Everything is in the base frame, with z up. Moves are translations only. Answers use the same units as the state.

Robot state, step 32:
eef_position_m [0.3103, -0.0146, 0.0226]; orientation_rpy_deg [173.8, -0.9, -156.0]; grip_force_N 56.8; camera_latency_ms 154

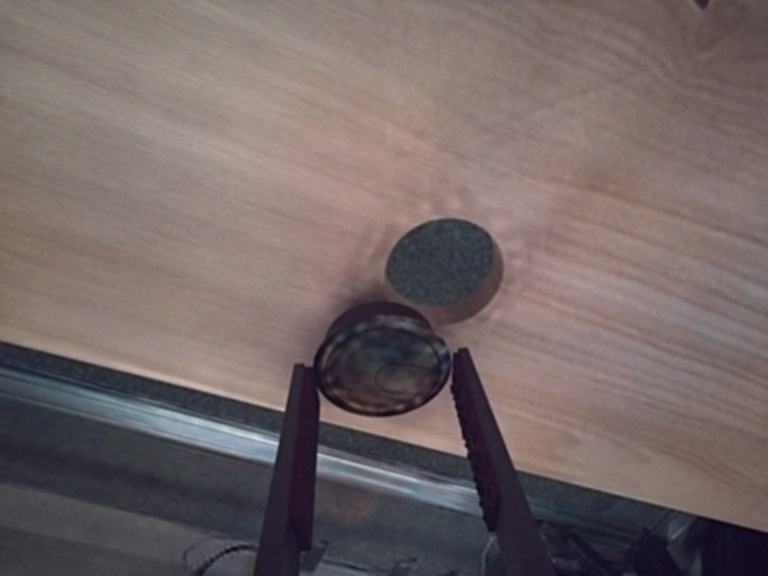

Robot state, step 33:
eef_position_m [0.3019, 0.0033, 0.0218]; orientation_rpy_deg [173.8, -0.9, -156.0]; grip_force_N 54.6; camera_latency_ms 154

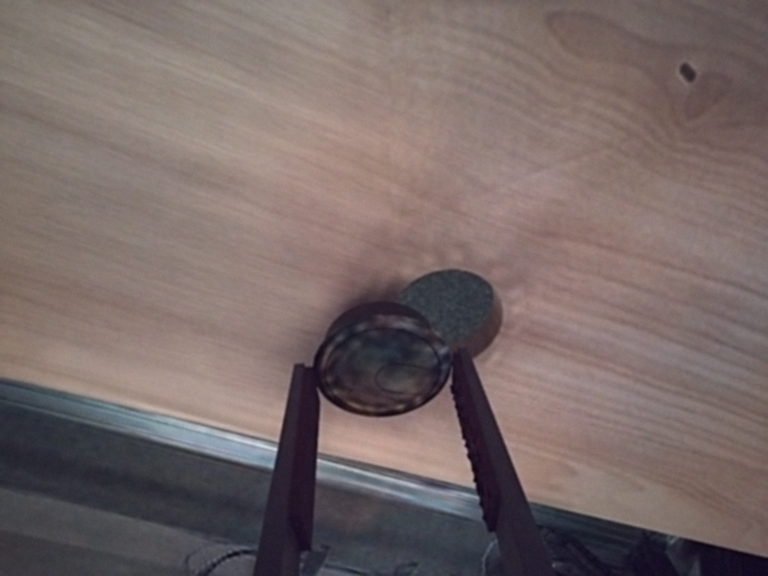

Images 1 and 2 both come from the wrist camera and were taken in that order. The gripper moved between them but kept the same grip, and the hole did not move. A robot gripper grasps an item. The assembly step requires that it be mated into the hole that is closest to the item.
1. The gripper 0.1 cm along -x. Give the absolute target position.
[0.3009, 0.0033, 0.0218]
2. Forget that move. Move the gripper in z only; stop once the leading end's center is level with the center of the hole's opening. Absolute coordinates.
[0.3019, 0.0033, 0.0124]
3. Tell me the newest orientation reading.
[173.8, -0.9, -156.0]
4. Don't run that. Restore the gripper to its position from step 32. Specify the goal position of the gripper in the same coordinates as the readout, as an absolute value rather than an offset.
[0.3103, -0.0146, 0.0226]
